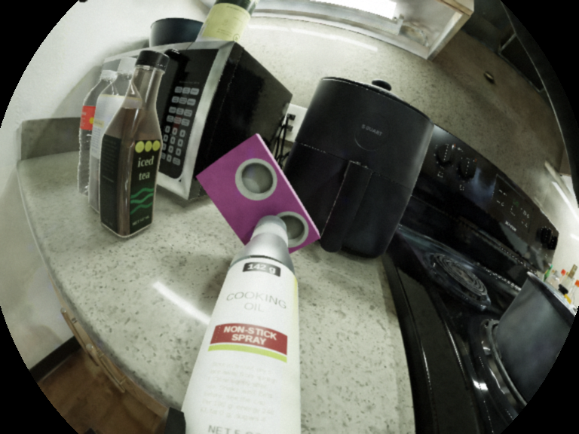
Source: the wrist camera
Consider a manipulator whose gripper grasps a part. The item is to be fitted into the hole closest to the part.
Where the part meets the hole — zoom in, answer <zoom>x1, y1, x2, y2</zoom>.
<zoom>220, 170, 350, 300</zoom>
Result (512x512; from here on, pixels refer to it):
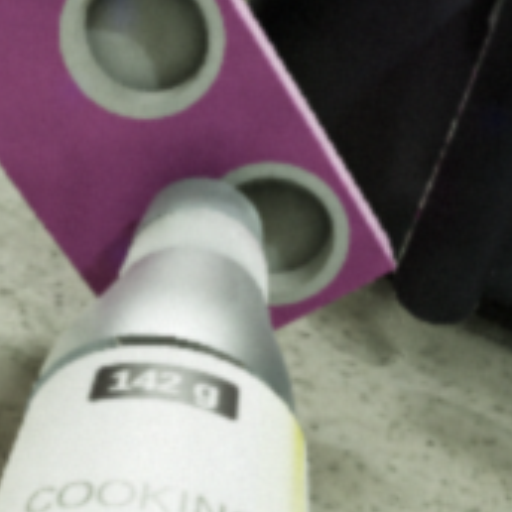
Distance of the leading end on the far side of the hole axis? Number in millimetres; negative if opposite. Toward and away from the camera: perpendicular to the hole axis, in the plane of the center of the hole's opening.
-3.3
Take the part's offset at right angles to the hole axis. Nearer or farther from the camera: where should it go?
farther
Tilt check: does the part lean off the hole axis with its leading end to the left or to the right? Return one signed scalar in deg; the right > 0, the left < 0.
0.0
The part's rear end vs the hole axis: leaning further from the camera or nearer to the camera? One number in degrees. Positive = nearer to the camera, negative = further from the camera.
-3.3
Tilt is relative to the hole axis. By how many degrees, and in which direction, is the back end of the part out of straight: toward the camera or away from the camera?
3.3°, away from the camera
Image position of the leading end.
(202, 230)
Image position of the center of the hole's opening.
(271, 236)
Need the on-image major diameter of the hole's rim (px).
127 px
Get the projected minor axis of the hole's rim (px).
115 px
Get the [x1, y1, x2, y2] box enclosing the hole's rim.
[208, 176, 334, 292]
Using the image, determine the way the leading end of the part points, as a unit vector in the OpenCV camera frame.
[0.01, -0.42, 0.91]
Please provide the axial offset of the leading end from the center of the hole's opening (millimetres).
8.0 mm
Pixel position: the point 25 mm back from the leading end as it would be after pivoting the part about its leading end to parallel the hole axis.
(194, 272)
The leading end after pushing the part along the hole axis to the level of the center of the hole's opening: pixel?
(205, 219)
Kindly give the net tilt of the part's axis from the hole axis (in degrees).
3.3°
